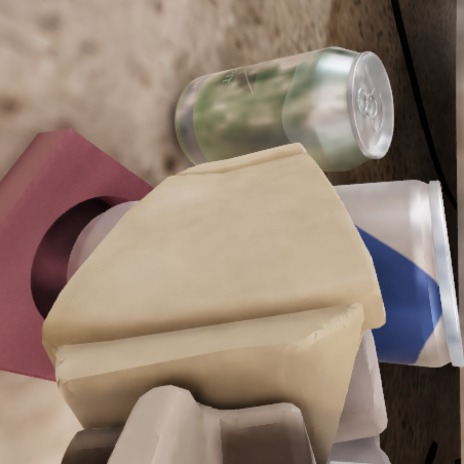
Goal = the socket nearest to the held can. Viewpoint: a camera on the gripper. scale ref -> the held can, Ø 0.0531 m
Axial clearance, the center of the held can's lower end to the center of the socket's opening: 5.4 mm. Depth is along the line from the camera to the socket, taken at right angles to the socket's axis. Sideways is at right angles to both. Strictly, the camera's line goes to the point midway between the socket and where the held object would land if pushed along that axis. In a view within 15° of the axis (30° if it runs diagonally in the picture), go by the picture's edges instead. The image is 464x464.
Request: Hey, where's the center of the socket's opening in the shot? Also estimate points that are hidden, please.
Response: [103, 262]
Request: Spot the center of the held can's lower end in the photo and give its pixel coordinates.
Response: [114, 264]
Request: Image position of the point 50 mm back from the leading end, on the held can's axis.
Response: [212, 265]
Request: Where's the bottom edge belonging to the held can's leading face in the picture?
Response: [99, 325]
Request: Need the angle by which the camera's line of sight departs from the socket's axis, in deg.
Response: 32°
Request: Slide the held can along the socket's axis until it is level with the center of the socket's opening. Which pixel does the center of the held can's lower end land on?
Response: [107, 263]
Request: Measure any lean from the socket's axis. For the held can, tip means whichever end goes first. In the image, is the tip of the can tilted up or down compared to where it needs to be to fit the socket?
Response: down
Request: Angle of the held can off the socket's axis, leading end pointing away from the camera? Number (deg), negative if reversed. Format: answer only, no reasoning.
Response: -10
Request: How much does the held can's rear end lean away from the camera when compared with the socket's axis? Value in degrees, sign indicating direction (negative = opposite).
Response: 10
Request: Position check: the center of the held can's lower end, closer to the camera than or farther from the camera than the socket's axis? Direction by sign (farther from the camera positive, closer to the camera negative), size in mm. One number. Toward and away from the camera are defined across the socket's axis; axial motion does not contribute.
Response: 2
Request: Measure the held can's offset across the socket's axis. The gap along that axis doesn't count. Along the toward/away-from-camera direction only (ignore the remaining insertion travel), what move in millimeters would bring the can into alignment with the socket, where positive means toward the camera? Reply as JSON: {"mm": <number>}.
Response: {"mm": 2}
